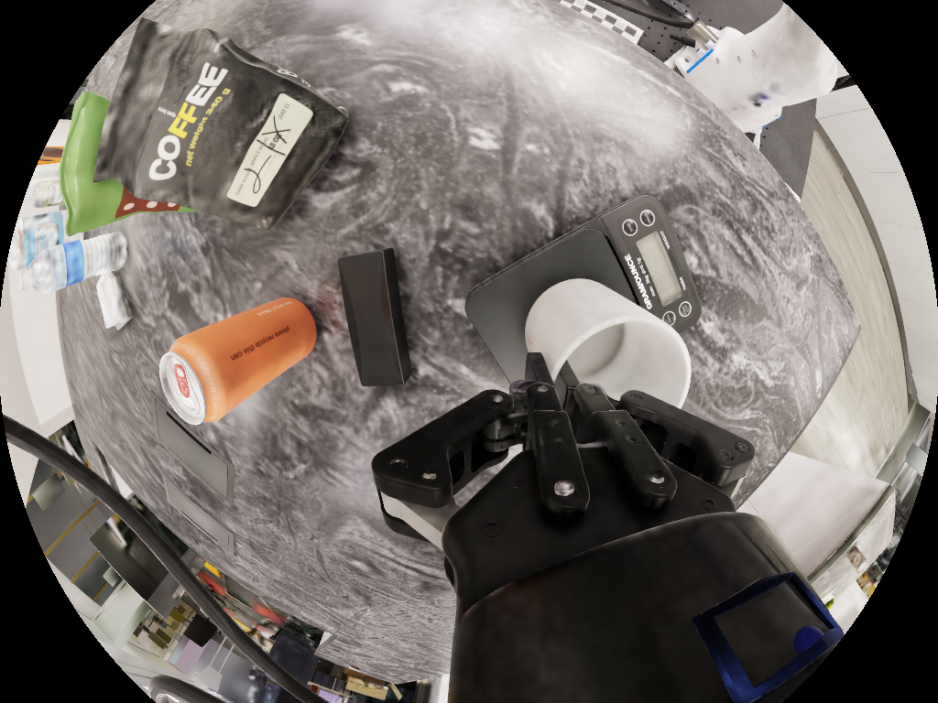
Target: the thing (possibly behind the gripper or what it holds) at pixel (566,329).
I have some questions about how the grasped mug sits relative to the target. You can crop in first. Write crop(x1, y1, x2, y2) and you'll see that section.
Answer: crop(380, 140, 780, 540)
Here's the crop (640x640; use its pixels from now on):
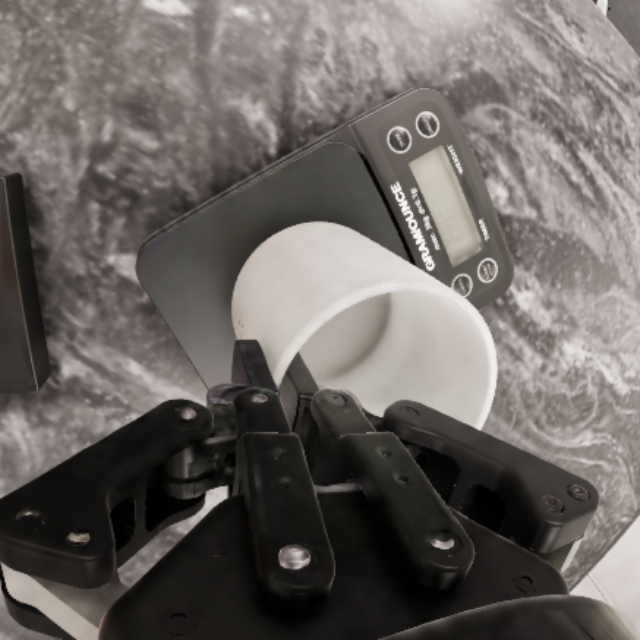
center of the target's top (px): (297, 303)
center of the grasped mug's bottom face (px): (313, 304)
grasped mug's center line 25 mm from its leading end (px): (328, 324)
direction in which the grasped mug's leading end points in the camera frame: [0.05, -0.39, 0.92]
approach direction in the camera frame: [0.09, -0.33, 0.94]
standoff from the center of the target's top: 17.9 mm
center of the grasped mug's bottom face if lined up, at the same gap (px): (305, 313)
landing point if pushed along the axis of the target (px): (306, 294)
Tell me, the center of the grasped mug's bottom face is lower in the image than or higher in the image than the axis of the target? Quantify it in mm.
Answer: 4.5 mm higher
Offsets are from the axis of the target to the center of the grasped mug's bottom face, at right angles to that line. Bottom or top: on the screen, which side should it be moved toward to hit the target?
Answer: bottom
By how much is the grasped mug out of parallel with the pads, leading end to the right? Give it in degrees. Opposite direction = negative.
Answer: 0
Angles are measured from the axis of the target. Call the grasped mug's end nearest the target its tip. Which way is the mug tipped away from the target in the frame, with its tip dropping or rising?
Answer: rising
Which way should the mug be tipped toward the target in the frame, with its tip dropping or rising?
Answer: dropping
